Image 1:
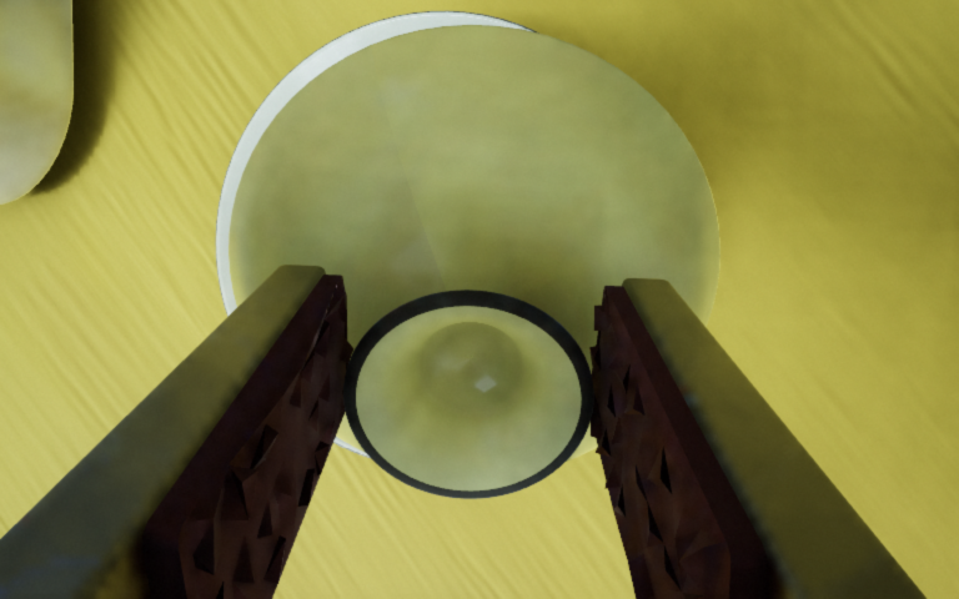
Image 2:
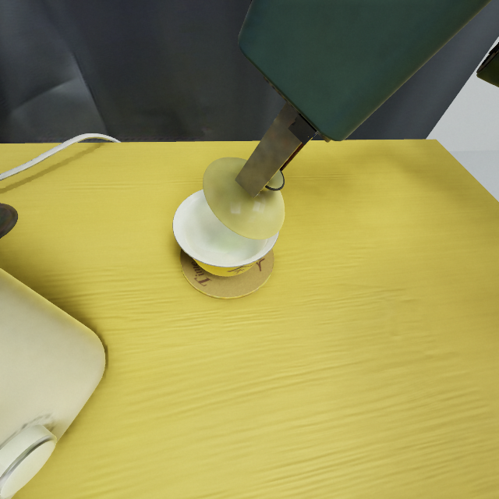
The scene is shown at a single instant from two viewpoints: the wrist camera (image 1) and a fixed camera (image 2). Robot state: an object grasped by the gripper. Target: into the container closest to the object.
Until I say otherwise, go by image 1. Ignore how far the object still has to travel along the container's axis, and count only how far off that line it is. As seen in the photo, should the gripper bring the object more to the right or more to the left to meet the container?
It should bring it more to the left.

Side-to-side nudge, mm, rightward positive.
-12.5 mm

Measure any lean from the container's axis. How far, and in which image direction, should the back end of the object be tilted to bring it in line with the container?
6° to the left

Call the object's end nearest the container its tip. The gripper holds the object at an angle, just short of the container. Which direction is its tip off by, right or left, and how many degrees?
Left, 6 degrees

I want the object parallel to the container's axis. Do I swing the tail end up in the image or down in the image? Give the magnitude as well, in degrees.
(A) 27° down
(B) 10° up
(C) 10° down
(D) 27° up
D

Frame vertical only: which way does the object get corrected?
Toward the top

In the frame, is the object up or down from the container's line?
It's down from the line in the frame.

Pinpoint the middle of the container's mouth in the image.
[428, 239]

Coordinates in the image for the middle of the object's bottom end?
[473, 286]

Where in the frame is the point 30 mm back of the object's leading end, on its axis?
[468, 400]

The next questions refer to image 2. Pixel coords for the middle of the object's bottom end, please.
[246, 197]

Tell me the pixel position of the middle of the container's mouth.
[227, 221]

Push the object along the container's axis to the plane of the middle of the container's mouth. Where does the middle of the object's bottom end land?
[244, 217]

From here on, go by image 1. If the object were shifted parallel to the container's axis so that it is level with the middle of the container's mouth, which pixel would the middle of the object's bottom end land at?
[491, 289]
